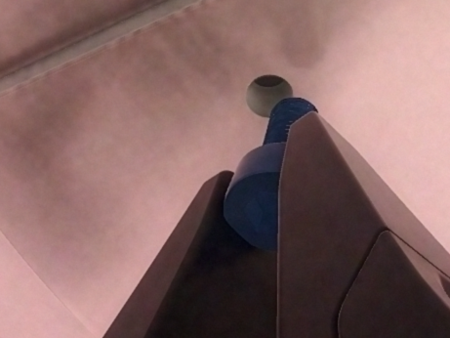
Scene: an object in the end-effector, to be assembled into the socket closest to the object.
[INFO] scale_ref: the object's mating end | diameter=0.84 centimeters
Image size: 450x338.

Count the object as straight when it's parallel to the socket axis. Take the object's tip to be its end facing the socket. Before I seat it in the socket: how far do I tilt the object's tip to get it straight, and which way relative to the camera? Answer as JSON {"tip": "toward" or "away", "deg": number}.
{"tip": "toward", "deg": 3}

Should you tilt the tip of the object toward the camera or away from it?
toward

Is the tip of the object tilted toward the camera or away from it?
away

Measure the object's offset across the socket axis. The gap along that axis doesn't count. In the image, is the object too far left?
No

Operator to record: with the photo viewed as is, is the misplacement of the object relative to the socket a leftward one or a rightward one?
Rightward

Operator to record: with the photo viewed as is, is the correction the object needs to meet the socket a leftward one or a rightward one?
Leftward

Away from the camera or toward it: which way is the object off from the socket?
toward

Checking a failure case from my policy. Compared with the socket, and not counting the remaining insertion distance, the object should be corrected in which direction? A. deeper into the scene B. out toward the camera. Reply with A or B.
A

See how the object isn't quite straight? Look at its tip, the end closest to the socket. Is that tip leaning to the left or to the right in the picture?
Right
